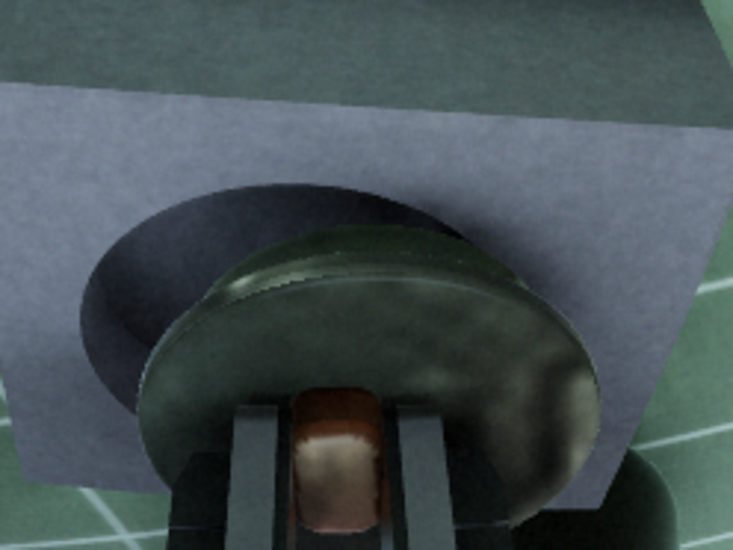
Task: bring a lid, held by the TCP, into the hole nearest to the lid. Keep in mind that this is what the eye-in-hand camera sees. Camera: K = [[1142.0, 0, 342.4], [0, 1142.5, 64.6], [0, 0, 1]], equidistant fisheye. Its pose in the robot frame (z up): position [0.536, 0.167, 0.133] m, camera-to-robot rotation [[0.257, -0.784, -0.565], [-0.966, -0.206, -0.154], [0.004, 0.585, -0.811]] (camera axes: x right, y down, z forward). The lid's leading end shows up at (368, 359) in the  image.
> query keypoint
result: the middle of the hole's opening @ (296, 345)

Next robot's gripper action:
Tilt the lid's rear end 3.4° away from the camera, pivoting on its leading end. Move the lid 10 mm left and 1 mm away from the camera. Then push it straight in.
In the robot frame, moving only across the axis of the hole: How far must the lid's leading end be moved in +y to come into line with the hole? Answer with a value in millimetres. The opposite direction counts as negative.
9
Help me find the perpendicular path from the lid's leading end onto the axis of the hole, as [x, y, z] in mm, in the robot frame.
[-3.6, 9.1, 0.0]
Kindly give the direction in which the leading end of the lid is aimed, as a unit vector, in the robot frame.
[-0.06, -0.02, -1.00]
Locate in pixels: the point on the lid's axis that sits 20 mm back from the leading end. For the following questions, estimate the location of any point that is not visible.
(371, 476)
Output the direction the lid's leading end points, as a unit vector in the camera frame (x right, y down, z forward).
[0.00, -0.54, 0.84]
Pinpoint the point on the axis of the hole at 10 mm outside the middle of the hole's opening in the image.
(295, 402)
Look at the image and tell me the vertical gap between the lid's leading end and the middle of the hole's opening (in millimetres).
3 mm
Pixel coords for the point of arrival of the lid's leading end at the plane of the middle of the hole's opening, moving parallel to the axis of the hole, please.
(367, 340)
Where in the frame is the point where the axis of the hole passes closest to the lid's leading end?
(296, 365)
